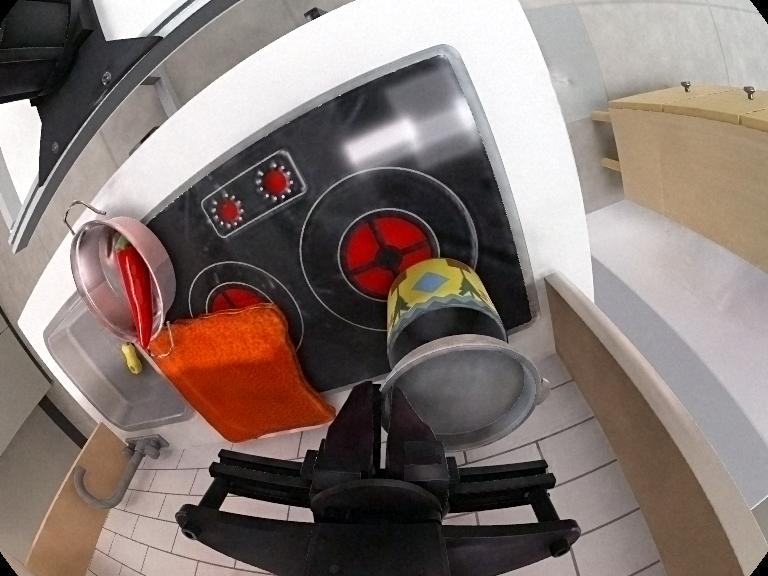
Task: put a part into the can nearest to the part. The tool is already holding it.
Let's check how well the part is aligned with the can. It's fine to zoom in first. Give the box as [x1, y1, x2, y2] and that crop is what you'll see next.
[280, 200, 540, 460]
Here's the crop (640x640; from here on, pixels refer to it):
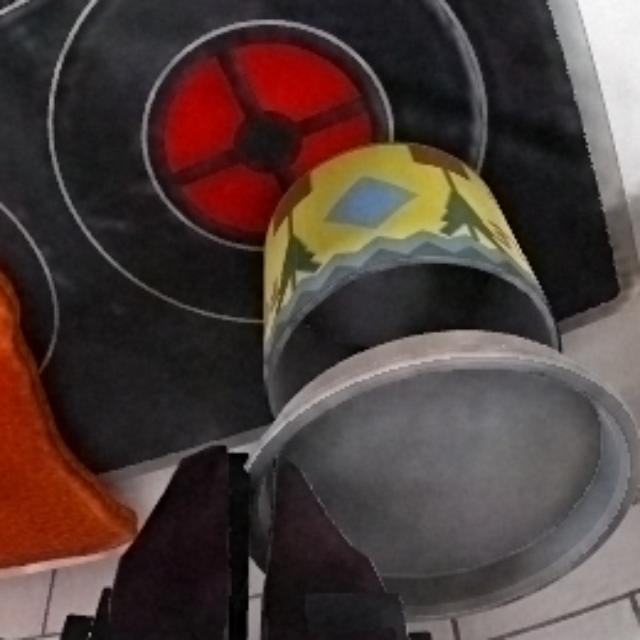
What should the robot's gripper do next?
Move the part 12.3 mm to the far side. Then guide it straight in.
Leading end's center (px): (436, 469)
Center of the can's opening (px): (416, 383)
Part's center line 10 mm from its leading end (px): (445, 515)
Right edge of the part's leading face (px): (606, 427)
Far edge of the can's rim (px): (436, 473)
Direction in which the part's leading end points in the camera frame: [0.03, -0.49, 0.87]
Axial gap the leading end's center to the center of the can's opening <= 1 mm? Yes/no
No
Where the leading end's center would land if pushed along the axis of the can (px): (407, 338)
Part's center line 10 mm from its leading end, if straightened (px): (446, 515)
